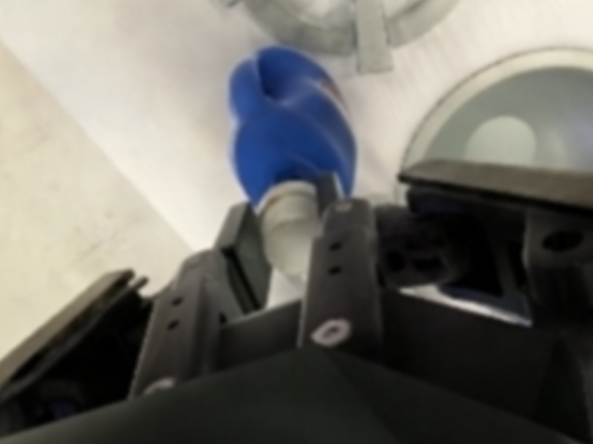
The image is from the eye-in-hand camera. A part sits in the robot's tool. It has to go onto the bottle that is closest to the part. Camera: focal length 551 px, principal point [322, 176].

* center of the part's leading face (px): [295, 214]
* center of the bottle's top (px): [294, 201]
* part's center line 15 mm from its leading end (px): [295, 234]
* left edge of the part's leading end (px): [257, 214]
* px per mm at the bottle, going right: 2.8
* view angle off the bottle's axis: 27°
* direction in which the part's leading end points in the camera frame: [-0.05, -0.35, 0.94]
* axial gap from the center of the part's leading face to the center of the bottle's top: 11 mm
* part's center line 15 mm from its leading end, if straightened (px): [295, 237]
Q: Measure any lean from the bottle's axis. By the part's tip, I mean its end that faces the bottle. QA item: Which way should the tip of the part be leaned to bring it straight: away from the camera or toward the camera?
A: The tip should be leaned 4° toward the camera.
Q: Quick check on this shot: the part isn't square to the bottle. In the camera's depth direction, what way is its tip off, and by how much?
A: Away from the camera, 4°
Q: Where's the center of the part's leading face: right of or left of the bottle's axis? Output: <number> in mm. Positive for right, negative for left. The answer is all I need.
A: 0
